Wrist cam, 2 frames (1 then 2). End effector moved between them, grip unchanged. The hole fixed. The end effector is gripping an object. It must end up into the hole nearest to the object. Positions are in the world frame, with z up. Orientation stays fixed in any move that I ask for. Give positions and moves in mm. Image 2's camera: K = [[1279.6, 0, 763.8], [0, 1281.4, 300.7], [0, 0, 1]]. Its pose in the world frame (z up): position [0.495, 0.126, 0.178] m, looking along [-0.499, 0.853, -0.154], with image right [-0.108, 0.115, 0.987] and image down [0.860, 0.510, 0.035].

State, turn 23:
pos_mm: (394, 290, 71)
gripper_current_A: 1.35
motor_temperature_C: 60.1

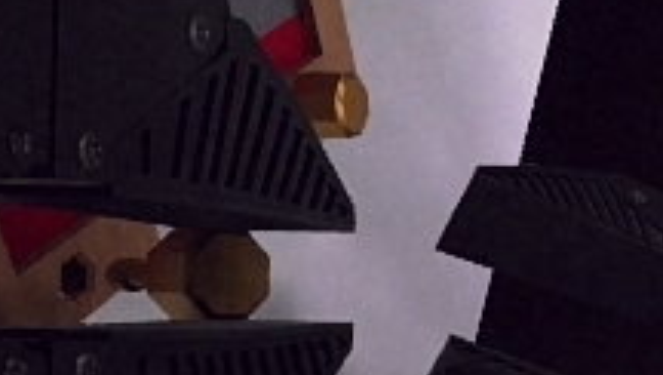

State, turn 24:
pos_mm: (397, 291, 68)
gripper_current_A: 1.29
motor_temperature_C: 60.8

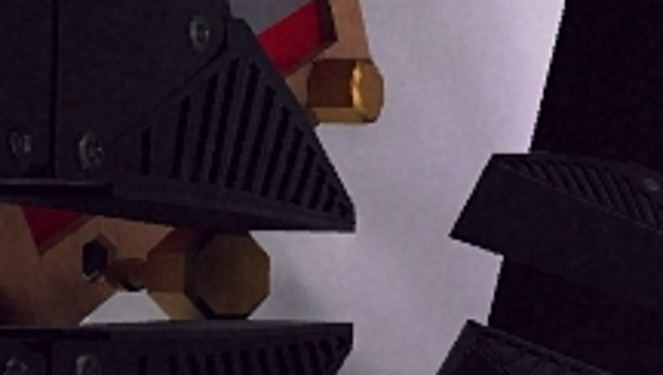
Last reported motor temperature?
60.8 C
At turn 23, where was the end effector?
(394, 290, 71)
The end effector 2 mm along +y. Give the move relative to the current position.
(0, 2, 0)
